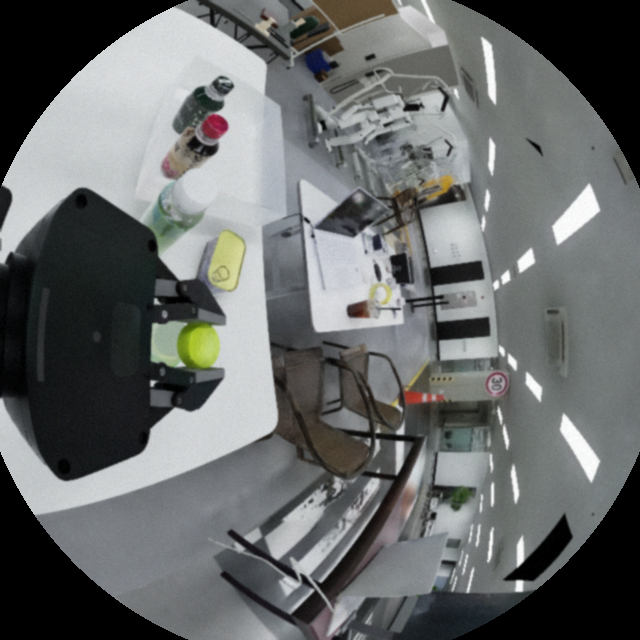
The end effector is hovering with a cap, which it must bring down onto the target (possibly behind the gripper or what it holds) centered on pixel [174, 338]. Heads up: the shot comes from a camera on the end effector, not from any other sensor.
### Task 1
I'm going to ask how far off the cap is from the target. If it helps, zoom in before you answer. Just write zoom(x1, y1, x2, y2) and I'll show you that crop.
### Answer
zoom(140, 300, 240, 400)
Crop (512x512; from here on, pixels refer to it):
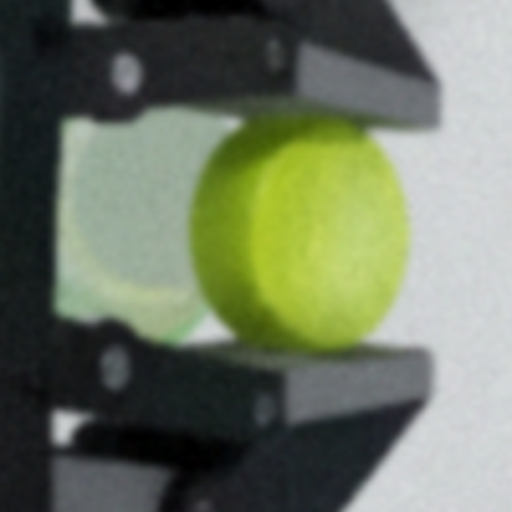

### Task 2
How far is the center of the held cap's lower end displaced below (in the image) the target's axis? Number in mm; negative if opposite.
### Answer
6

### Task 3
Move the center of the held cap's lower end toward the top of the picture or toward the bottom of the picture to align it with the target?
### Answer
up

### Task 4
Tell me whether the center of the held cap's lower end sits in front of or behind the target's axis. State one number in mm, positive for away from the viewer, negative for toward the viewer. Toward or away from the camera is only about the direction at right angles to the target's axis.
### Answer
8

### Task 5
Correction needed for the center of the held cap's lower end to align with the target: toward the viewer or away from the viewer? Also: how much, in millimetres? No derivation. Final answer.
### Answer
8 mm toward

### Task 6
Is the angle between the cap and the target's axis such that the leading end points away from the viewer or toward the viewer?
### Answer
toward

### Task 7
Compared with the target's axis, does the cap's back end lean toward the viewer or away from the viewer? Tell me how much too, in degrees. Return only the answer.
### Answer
15° away

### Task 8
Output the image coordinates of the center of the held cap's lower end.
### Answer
(278, 232)

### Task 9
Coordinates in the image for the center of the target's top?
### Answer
(177, 194)

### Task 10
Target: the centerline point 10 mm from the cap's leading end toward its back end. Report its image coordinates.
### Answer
(328, 234)

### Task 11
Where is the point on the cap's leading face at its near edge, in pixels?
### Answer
(187, 241)

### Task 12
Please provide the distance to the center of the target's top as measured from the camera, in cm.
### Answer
17.7 cm

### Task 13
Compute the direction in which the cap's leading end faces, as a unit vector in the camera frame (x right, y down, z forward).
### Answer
[-0.95, 0.05, 0.32]

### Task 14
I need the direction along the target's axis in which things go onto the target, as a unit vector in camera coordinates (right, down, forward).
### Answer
[-0.83, 0.09, 0.55]

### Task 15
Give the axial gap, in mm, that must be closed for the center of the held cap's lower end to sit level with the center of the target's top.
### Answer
15 mm

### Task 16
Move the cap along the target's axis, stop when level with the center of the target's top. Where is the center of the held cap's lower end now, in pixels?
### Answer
(233, 233)

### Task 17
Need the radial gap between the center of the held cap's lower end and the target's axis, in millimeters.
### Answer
10
